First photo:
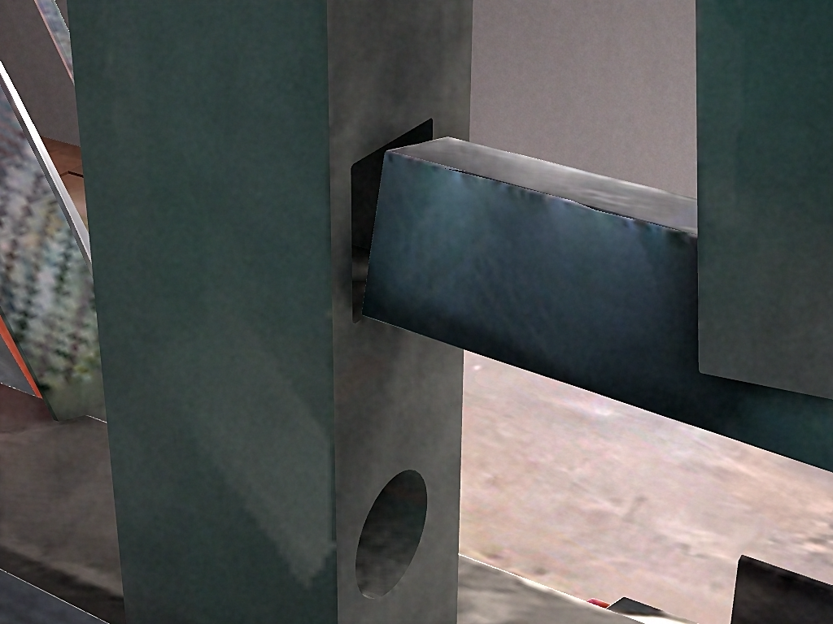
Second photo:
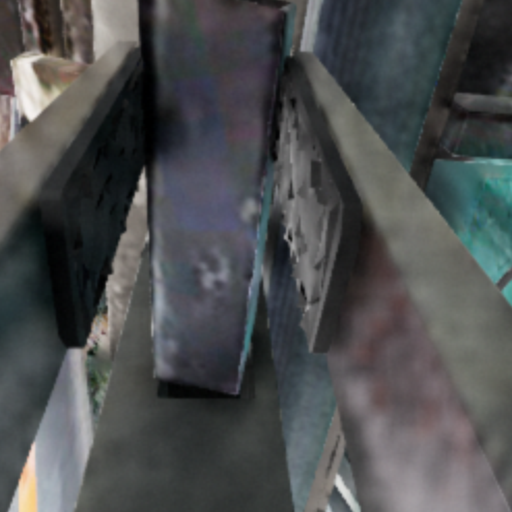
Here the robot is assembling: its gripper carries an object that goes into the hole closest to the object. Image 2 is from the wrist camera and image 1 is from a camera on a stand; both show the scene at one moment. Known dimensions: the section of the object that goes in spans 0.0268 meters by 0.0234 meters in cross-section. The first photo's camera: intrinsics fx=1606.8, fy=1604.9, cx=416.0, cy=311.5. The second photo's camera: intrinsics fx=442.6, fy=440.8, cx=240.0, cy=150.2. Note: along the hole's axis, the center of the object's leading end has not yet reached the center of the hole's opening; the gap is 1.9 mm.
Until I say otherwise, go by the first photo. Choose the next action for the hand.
Turn the object 13° counterclockwise, as seen from its back end. Then guide it straight in.
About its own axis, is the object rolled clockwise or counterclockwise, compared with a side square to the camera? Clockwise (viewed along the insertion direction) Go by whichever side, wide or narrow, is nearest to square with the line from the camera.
counterclockwise
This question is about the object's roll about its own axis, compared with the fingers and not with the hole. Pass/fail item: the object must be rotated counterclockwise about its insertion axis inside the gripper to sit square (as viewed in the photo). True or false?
True
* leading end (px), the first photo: (402, 223)
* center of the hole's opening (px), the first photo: (393, 220)
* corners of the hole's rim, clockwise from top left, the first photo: (350, 165), (432, 116), (430, 268), (352, 325)
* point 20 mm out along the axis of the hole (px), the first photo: (502, 249)
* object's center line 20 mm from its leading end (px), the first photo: (512, 255)
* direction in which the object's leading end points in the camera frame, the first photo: [-0.85, -0.27, 0.44]
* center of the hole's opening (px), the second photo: (207, 352)
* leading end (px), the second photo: (208, 347)
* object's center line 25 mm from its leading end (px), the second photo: (212, 271)
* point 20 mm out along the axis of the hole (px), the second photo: (211, 295)
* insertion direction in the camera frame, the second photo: [-0.07, 0.92, 0.39]
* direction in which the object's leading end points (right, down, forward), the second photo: [-0.07, 0.93, 0.37]
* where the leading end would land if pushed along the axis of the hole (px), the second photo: (208, 352)
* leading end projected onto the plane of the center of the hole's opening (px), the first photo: (392, 220)
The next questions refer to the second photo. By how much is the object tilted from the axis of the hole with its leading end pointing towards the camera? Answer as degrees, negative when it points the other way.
1
